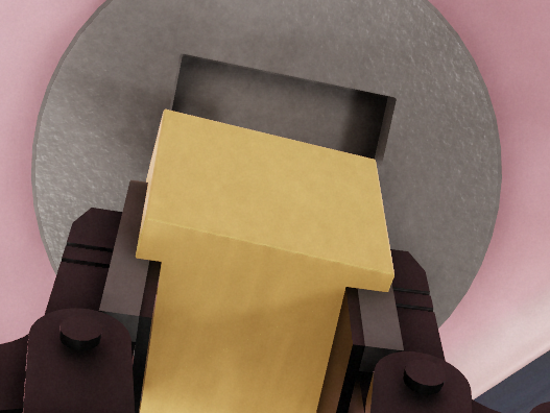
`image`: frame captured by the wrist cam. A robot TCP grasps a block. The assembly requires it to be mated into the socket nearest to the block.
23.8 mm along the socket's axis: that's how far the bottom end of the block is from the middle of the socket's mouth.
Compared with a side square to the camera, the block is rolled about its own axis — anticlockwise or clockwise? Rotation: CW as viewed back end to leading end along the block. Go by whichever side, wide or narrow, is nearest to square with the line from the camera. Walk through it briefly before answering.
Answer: Across its leading end, its midline runs from x=142, y=196 to x=346, y=243
Square to the camera, that would run from x=139, y=216 to x=350, y=223
So it's rolled about 13° clockwise
Final answer: clockwise
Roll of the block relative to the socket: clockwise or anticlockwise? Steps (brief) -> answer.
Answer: Across its leading end, its midline runs from x=142, y=196 to x=346, y=243
Matched to the socket, that would run from x=141, y=201 to x=347, y=238
So it's rolled about 3° clockwise
Final answer: clockwise
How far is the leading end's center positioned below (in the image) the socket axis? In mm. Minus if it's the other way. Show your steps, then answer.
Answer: Leading end at x=245, y=219, socket at x=267, y=178
Gap along the axis ≈ 23.8 mm
Pushed straight in, it lands at x=244, y=197
Its miss has a component of 19.8 px toward the bottom of the picture
Scale that way ≈ 5.44 px/mm
Offset = 19.8 / 5.44 = 3.6 mm
Final answer: +3.6
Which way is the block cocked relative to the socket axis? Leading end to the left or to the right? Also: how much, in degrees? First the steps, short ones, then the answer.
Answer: Leading end at x=245, y=219
30 mm back along its center line: x=242, y=329
If it were straight, that would be at x=246, y=256
The difference has a component of 4.9 px to the left
At about 7.16 px/mm, that's 4.9 / 7.16 = 0.7 mm
Its back end leans asin(0.7 / 30) = 1° that way, so its leading end points to the right
Final answer: 1° right
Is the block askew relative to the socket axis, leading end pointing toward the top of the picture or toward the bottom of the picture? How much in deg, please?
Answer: 21° up
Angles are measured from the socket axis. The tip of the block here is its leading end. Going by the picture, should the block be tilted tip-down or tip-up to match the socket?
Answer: tip-down
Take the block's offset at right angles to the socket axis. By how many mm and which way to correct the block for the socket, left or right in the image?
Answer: 4.2 mm right
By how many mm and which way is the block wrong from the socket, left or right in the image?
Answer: 4.2 mm left
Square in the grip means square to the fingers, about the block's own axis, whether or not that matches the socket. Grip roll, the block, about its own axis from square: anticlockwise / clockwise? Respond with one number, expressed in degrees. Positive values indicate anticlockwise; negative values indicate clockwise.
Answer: -6
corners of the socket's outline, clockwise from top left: x=180, y=53, x=396, y=97, x=352, y=298, x=140, y=257
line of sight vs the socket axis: 8°
